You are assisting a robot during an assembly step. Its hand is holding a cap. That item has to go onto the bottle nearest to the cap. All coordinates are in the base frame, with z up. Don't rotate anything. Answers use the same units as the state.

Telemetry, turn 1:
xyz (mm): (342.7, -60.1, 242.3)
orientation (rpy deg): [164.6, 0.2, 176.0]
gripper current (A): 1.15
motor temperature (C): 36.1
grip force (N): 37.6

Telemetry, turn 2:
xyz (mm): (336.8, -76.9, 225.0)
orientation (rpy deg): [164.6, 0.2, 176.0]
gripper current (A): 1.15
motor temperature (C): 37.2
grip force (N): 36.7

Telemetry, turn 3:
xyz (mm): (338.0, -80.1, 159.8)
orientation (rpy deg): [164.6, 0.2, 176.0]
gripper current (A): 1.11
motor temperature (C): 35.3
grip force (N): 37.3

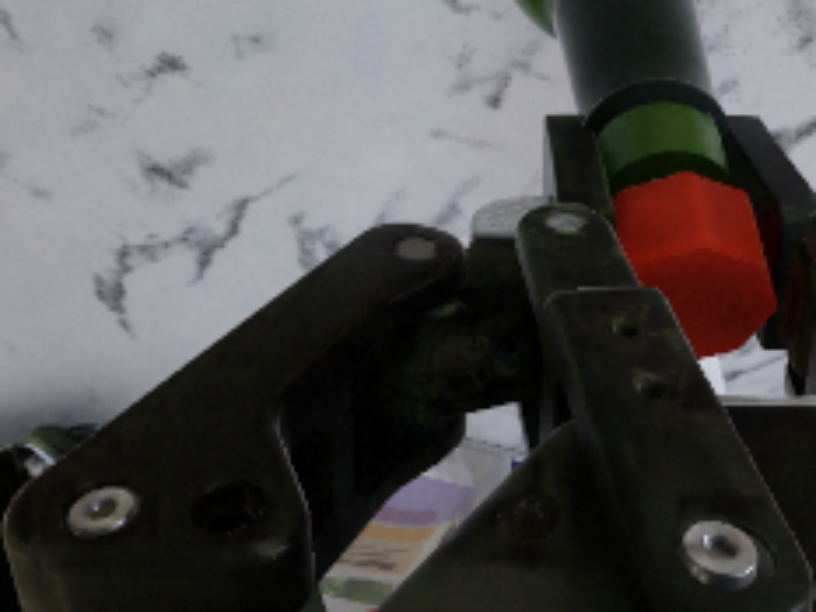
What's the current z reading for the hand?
159.8
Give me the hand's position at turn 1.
(342.7, -60.1, 242.3)
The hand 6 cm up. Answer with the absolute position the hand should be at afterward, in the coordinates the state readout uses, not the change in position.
(338.0, -80.1, 219.8)
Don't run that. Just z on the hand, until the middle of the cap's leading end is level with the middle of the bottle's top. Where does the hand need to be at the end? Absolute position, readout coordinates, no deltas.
(338.0, -80.1, 155.0)
